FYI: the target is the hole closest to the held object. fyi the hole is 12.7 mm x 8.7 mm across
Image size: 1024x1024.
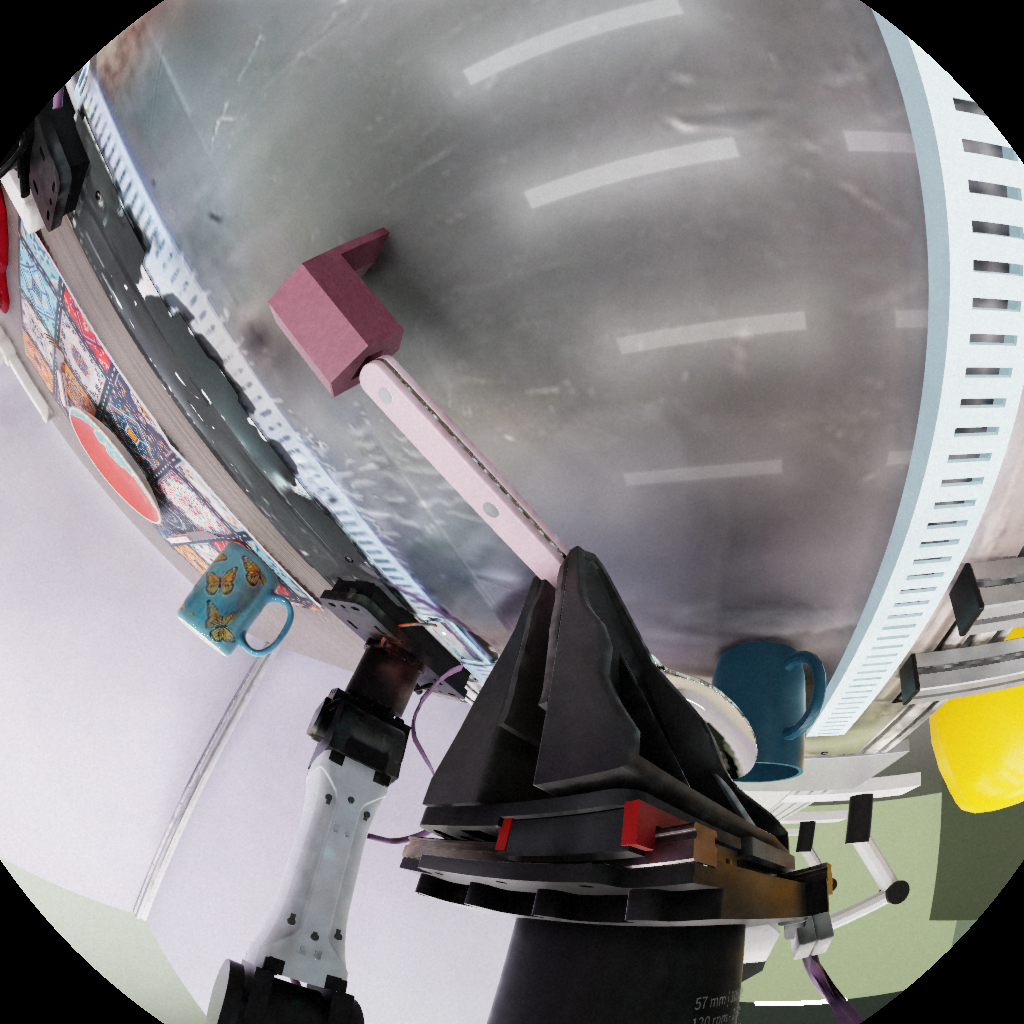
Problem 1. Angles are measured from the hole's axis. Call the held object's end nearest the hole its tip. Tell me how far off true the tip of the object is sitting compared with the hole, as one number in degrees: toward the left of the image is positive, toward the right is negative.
3°
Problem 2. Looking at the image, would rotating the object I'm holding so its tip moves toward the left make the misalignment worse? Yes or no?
Yes
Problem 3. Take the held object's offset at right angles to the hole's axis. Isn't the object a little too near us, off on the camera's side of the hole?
Yes
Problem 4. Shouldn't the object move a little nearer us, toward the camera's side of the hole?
No
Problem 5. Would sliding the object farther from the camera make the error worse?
No
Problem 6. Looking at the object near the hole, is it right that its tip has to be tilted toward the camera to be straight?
Yes
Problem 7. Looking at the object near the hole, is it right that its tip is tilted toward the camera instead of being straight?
No
